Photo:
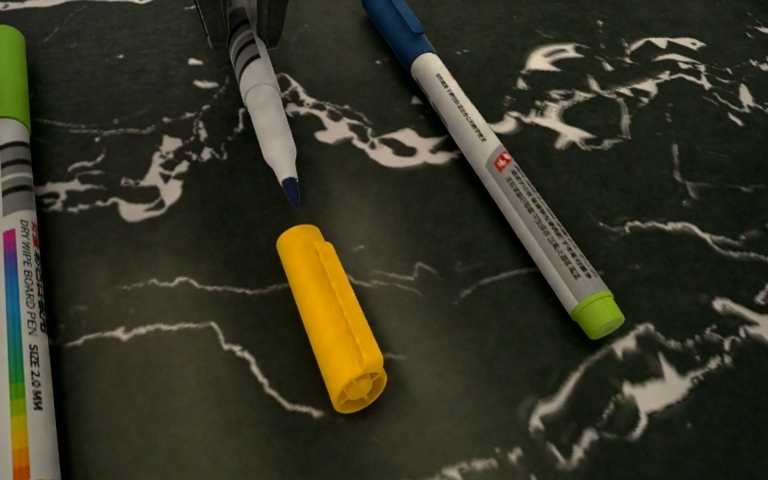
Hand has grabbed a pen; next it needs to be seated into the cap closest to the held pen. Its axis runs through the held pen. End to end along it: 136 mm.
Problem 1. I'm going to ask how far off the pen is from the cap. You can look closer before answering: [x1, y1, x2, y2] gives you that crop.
[190, 90, 370, 270]
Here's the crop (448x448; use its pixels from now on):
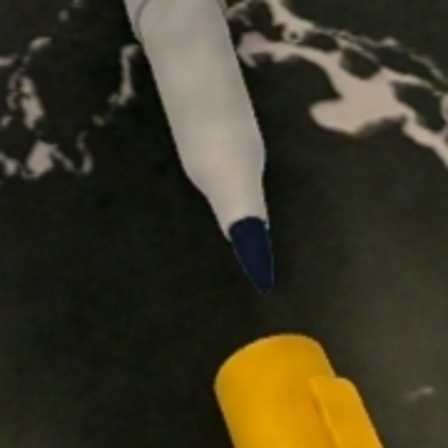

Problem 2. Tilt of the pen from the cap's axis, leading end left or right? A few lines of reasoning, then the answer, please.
Leading end at (266, 290)
30 mm back along its center line: (194, 65)
If it were straight, that would be at (176, 78)
The difference has a component of 22.2 px right
At about 9.89 px/mm, that's 22.2 / 9.89 = 2.2 mm
Its rear end leans asin(2.2 / 30) = 4° that way, so its leading end points left
Answer: left

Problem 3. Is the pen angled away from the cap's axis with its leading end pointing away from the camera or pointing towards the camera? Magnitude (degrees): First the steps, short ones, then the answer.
Leading end at (266, 290)
30 mm back along its center line: (194, 65)
If it were straight, that would be at (176, 78)
The difference has a component of 6.8 px towards the camera
At about 7.54 px/mm, that's 6.8 / 7.54 = 0.9 mm
Its rear end leans asin(0.9 / 30) = 2° that way, so its leading end points away from the camera
Answer: away, 2°

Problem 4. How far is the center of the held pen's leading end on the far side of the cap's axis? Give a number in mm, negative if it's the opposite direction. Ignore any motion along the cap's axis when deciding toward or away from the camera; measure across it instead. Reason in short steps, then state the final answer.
Leading end at (266, 290), cap at (270, 372)
Gap along the axis ≈ 2.3 mm
Pushed straight in, it lands at (274, 309)
Its miss has a component of 57.1 px towards the camera
Scale that way ≈ 6.55 px/mm
Offset = 57.1 / 6.55 = 8.7 mm
Answer: -8.7

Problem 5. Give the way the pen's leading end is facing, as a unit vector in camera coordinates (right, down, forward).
[0.32, 0.79, -0.52]

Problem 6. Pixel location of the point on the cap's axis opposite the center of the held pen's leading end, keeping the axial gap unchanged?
(262, 354)

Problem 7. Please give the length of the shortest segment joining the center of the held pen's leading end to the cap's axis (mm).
9.1 mm
